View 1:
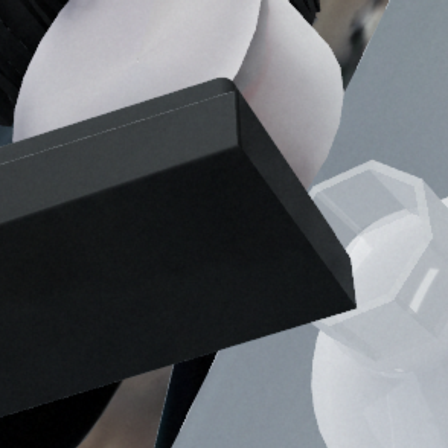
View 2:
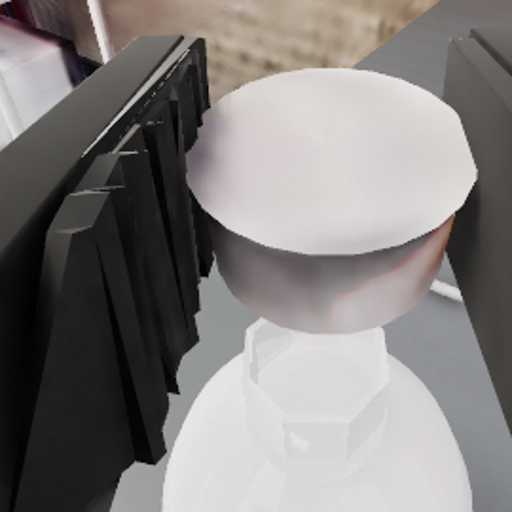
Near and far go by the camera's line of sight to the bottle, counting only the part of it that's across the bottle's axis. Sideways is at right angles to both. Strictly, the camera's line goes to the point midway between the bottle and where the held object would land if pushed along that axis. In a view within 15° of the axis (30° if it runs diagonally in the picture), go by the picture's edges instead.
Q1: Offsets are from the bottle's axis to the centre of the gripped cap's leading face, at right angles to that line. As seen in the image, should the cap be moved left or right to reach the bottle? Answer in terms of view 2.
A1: Left
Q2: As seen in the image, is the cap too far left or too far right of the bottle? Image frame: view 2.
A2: Too far right
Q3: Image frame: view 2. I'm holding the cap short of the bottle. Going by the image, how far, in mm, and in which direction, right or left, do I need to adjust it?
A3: 1.8 mm, left
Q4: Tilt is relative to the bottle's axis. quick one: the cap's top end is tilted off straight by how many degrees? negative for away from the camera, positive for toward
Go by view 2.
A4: +3°
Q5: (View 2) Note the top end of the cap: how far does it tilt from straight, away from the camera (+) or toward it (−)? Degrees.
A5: -3°
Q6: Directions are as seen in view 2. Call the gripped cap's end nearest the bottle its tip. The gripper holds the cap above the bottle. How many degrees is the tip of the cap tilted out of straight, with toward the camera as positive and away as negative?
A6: -3°
